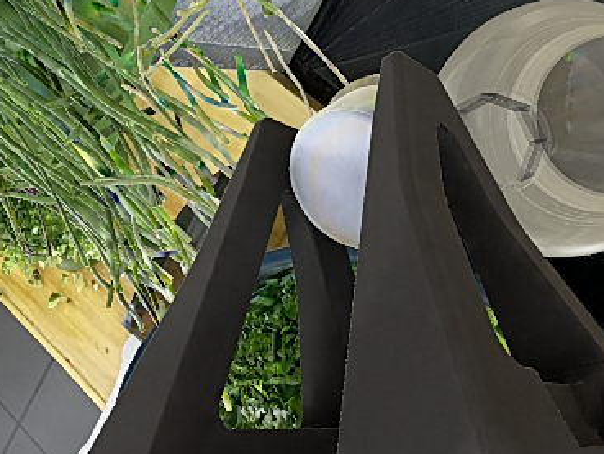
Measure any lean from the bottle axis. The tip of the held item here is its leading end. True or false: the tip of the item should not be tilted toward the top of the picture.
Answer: True
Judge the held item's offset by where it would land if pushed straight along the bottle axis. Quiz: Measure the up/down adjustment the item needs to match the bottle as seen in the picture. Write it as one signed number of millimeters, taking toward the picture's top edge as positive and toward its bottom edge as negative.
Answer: -3 mm
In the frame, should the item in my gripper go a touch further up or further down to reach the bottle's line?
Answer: down
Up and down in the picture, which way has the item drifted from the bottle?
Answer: Up
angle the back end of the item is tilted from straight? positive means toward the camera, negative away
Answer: -4.0°
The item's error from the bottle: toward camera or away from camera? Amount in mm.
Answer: Away from camera, 10 mm.
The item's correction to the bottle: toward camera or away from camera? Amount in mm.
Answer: Toward camera, 10 mm.
